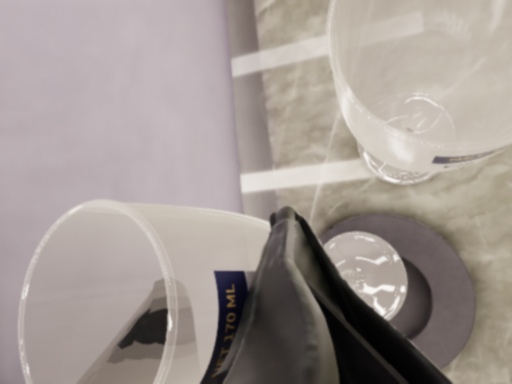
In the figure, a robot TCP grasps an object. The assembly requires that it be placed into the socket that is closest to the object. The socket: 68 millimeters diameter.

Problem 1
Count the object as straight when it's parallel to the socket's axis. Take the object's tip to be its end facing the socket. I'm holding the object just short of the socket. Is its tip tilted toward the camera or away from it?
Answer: Away from the camera.
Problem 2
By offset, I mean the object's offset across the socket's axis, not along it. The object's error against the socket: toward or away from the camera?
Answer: Toward
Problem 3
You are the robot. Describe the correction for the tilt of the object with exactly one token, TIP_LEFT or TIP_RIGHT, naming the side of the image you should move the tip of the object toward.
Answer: TIP_LEFT
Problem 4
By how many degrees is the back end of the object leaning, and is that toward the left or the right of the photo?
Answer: 12°, toward the left.
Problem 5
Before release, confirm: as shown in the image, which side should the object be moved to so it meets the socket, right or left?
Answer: Right
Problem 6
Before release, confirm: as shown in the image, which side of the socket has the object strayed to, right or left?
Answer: Left
